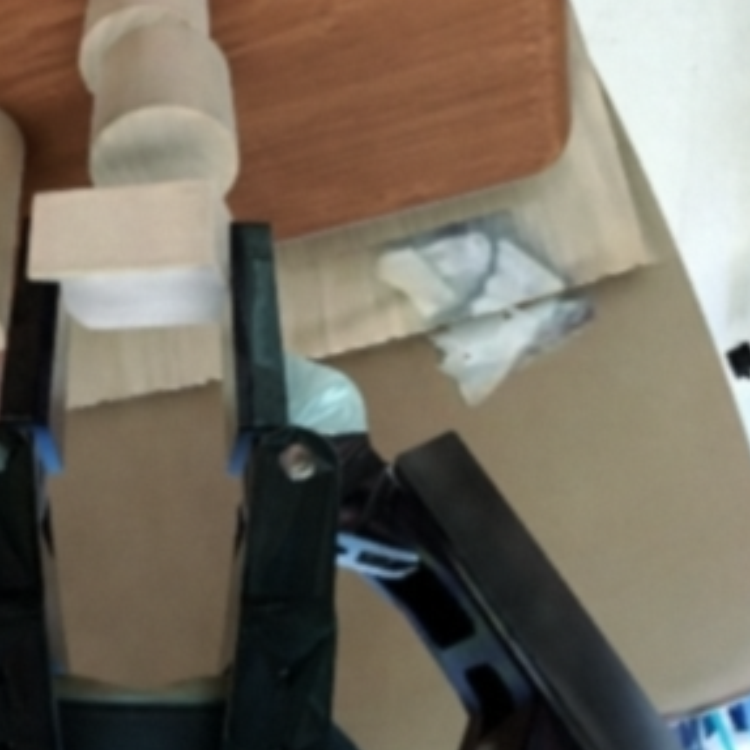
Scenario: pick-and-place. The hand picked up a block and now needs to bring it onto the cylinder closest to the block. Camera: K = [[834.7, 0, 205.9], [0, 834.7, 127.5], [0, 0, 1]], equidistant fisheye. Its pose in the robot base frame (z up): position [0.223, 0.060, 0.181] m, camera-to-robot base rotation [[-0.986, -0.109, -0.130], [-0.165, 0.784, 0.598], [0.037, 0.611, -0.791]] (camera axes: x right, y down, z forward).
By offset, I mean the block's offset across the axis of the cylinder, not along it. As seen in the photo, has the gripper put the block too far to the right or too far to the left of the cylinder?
It has put it too far to the left.
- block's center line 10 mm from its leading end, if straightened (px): [143, 263]

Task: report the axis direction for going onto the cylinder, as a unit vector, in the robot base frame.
[0.00, 0.00, -1.00]

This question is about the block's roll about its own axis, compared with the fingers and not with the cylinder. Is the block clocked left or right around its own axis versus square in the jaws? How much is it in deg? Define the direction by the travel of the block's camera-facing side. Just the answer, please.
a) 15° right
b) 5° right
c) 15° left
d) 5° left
c

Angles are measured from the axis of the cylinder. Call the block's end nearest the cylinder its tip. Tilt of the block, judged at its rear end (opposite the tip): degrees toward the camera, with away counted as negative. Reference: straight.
-23°
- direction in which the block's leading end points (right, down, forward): [-0.01, -0.87, 0.50]
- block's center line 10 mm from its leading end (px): [143, 275]
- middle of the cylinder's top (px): [164, 168]
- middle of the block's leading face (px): [144, 220]
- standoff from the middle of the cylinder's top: 18.3 mm

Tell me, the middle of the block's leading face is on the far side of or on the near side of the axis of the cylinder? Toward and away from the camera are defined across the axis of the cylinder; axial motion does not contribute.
near side
